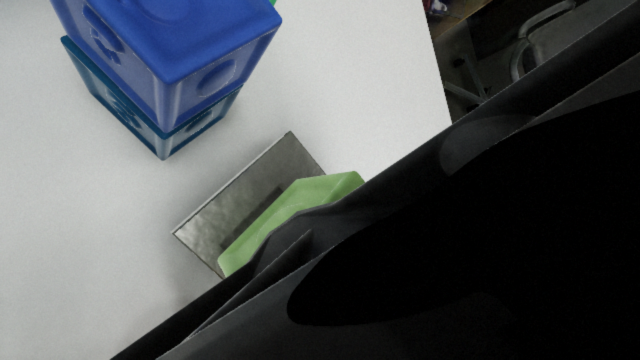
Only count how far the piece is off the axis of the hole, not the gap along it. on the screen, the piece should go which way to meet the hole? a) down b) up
b

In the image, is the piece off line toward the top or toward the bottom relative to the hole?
Toward the bottom

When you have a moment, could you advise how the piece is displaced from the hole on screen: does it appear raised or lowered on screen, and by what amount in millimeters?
Lowered, 5 mm

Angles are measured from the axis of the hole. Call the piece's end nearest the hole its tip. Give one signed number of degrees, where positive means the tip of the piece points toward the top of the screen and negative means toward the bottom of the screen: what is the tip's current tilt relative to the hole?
6

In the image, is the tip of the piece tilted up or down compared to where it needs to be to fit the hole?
up

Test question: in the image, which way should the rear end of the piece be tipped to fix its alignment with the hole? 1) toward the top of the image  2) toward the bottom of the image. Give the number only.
1

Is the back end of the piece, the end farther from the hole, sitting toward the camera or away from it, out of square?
Toward the camera

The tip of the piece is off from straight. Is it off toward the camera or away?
away

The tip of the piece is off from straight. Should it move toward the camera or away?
toward

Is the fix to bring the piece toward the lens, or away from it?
Away from the lens, 8 mm.
